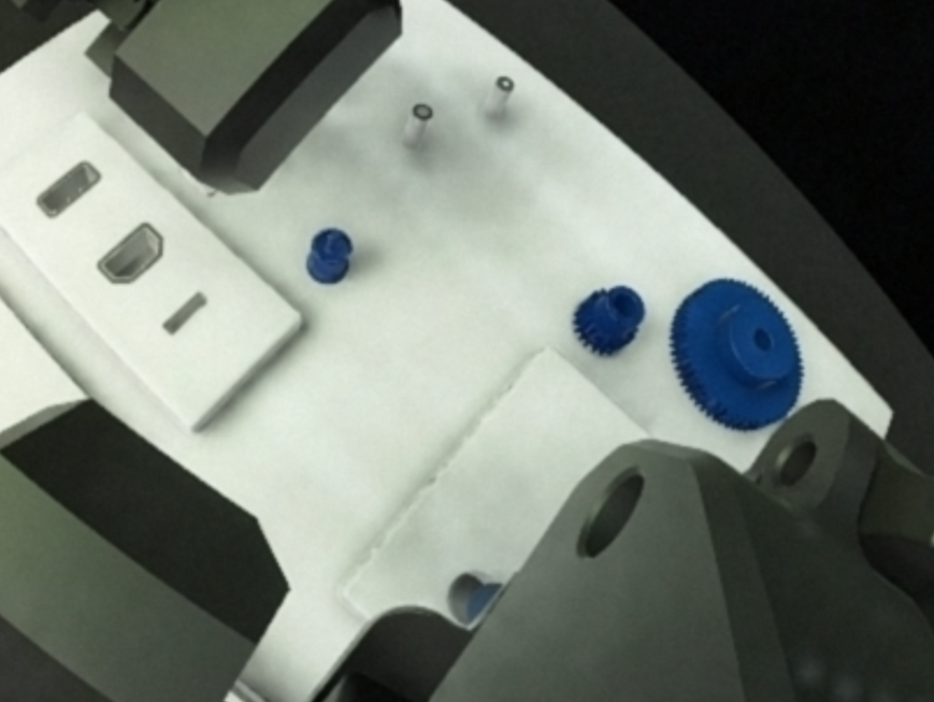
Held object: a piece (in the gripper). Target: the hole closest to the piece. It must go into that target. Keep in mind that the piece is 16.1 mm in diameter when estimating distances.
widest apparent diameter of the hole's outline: 57 px
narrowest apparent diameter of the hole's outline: 55 px
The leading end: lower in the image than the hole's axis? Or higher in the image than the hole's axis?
lower
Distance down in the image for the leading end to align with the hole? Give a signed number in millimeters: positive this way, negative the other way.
-3.2
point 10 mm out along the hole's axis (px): [486, 598]
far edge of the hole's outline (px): [503, 598]
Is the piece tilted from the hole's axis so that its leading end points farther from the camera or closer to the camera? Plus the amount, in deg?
Hard to tell from this view: probably between 25 degrees closer and 8 degrees farther. I'd look again from closer, or from another side.
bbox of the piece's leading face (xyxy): [466, 582, 520, 637]
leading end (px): [493, 609]
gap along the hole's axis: 5.8 mm
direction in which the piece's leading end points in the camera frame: [-0.27, 0.19, 0.94]
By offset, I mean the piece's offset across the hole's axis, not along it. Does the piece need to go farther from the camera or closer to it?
Closer to the camera, by 3.5 mm.
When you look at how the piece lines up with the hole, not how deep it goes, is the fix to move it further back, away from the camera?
No
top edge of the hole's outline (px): [475, 570]
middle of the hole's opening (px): [475, 599]
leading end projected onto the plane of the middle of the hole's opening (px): [487, 609]
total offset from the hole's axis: 4.7 mm
